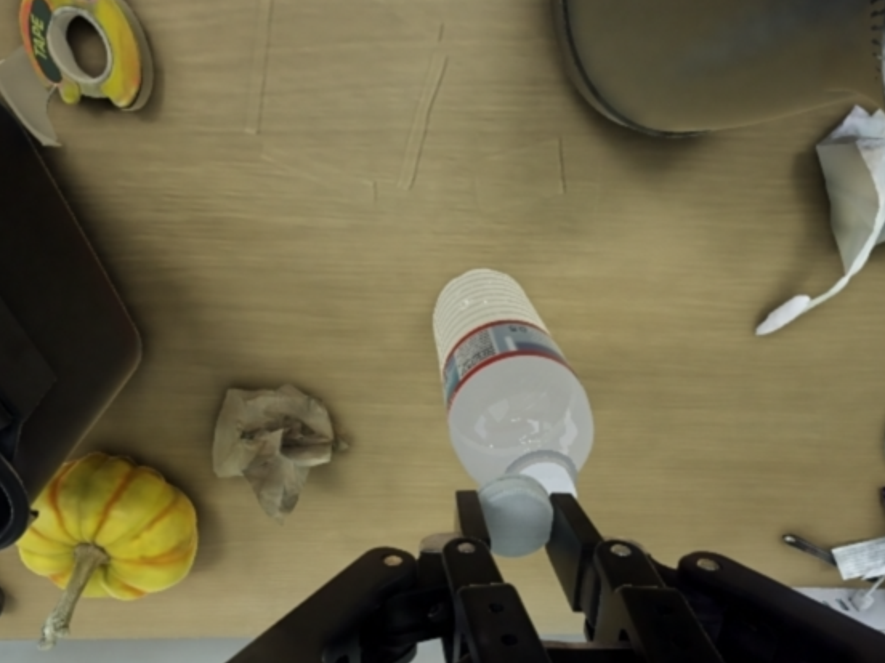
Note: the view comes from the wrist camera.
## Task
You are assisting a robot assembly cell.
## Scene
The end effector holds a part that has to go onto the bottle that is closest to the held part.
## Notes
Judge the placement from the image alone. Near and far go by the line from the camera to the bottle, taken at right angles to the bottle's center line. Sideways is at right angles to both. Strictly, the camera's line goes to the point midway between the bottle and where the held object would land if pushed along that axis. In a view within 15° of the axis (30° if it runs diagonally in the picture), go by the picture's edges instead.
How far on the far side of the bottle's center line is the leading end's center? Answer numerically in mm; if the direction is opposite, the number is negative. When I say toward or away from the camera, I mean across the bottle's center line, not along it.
-10.1

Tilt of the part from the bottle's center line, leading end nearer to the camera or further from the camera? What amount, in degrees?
11 degrees further
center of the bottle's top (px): (546, 500)
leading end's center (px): (509, 508)
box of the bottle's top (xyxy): [516, 477, 576, 522]
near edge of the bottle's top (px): (540, 479)
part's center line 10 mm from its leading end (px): (514, 523)
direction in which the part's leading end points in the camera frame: [0.02, -0.43, 0.90]
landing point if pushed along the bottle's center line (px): (505, 491)
